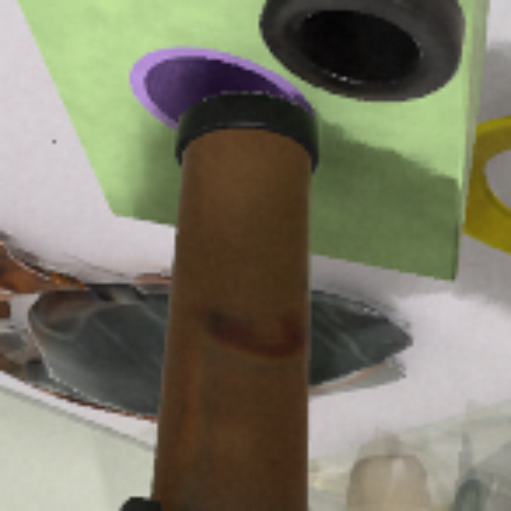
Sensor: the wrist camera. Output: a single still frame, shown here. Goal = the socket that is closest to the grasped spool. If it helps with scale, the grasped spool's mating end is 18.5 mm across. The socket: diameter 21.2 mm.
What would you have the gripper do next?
Swing the grasped spool's back end 10.7° left and 4.2° away from the camera, pivoting on its leading end. Move the grasped spool 4.4 mm left and 0.9 mm away from the camera. Then slide it straight in.
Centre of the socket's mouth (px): x=221, y=102
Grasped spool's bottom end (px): x=248, y=128
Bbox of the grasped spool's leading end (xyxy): [177, 88, 320, 163]
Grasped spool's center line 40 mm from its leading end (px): x=229, y=463
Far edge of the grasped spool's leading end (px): x=238, y=163
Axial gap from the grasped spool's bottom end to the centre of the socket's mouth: 2.9 mm
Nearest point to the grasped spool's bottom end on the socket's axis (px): x=215, y=121
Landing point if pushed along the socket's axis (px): x=254, y=108
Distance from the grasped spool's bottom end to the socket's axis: 4.5 mm
